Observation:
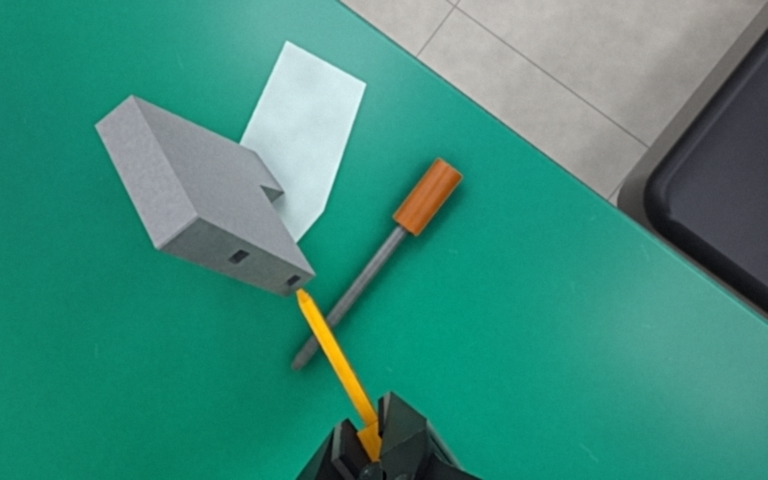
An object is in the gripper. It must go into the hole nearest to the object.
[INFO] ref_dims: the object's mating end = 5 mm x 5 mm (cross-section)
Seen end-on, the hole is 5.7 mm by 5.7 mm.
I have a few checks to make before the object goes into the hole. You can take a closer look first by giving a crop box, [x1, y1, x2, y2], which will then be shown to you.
[240, 260, 360, 380]
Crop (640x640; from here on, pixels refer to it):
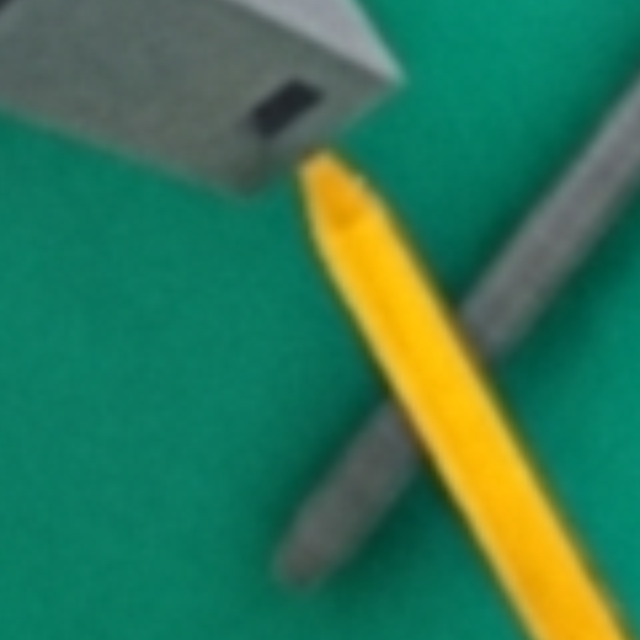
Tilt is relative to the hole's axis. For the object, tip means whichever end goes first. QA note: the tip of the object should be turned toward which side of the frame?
Left
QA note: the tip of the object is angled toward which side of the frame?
Right
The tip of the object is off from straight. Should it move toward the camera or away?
away
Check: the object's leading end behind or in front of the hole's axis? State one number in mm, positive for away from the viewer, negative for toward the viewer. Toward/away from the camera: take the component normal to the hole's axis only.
-0.1
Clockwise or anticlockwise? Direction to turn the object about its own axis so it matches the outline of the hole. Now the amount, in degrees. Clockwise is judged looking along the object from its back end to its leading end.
Can't tell exactly from this view: somewhere between 0° and 34° anticlockwise. A closer look or another angle would help.
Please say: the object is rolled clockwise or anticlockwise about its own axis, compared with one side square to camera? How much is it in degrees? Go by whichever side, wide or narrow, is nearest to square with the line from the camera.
Hard to tell from this view: probably between 17° clockwise and 17° anticlockwise. A closer look or another angle would help.
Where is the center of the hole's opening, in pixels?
(279, 111)
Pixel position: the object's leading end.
(317, 160)
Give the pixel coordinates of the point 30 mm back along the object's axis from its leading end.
(529, 539)
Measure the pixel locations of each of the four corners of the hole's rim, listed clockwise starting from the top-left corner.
(227, 127), (292, 77), (329, 94), (265, 143)
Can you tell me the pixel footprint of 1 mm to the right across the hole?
14.6
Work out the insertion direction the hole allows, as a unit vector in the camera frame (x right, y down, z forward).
[-0.53, -0.75, 0.39]
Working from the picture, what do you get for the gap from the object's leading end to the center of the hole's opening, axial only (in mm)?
4.7 mm
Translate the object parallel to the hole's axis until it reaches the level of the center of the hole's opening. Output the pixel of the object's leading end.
(284, 107)
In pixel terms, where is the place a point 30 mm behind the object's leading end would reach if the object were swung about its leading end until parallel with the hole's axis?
(535, 523)
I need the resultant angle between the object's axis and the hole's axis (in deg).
6°
